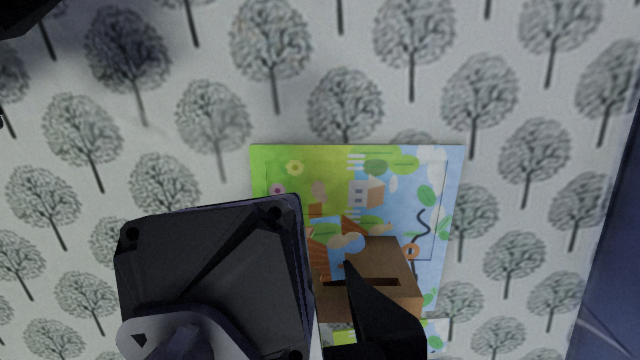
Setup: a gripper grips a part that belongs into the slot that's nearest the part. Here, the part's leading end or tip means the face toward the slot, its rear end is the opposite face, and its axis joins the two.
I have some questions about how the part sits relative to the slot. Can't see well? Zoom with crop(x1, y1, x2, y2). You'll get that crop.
crop(130, 40, 450, 360)
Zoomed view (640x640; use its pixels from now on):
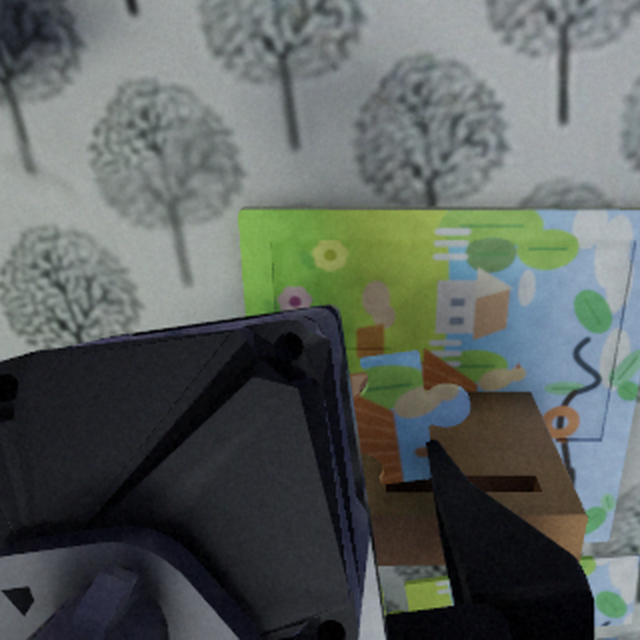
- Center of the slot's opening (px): (462,483)
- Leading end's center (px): (362,485)
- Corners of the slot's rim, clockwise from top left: (385,475), (536,475), (542,492), (386,492)
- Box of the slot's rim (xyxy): [385, 475, 542, 492]
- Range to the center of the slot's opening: 20.9 cm
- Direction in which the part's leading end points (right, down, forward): [0.11, 0.90, 0.42]
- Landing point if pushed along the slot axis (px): (362,502)
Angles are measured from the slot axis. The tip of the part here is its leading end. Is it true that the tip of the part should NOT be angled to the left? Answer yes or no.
no
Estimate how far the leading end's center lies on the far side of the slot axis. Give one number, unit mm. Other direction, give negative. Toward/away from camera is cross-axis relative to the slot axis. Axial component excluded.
-11.8
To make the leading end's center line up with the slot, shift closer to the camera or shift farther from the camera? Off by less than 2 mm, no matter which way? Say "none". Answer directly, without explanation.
Farther
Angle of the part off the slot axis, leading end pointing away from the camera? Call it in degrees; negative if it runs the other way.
3.0
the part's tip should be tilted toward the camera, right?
yes
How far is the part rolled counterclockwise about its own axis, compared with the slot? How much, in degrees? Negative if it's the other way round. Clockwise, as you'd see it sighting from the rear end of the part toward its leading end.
0.0
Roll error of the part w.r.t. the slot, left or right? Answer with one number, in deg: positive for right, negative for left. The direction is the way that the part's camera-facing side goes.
0.0
